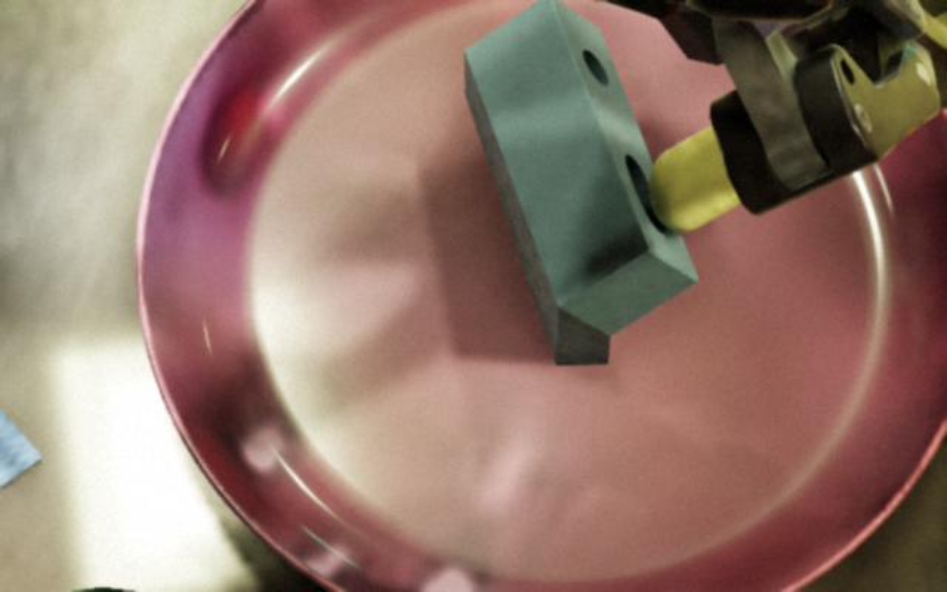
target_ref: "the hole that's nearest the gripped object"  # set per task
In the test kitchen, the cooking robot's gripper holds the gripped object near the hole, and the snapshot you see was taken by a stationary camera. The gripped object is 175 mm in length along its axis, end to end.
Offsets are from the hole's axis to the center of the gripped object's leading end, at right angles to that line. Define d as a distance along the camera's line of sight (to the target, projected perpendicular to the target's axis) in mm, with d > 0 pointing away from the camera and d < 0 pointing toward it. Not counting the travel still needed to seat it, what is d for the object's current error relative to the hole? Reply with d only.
-1.9

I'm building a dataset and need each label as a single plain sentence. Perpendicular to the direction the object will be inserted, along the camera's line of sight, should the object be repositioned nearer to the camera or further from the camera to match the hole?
It should be repositioned further from the camera.

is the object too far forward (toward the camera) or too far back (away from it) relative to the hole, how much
too far forward, 1.9 mm

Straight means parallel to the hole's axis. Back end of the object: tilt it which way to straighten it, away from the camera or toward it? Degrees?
Away from the camera, 6°

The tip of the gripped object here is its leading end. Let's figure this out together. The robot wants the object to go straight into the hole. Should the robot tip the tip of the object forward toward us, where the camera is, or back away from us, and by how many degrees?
Forward toward us, 6 degrees.

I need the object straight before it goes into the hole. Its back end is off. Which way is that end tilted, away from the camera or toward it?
Toward the camera.

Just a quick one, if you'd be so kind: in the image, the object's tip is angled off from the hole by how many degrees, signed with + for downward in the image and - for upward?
-3°

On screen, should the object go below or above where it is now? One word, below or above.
above

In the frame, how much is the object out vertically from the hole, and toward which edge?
3.0 mm, toward the bottom edge
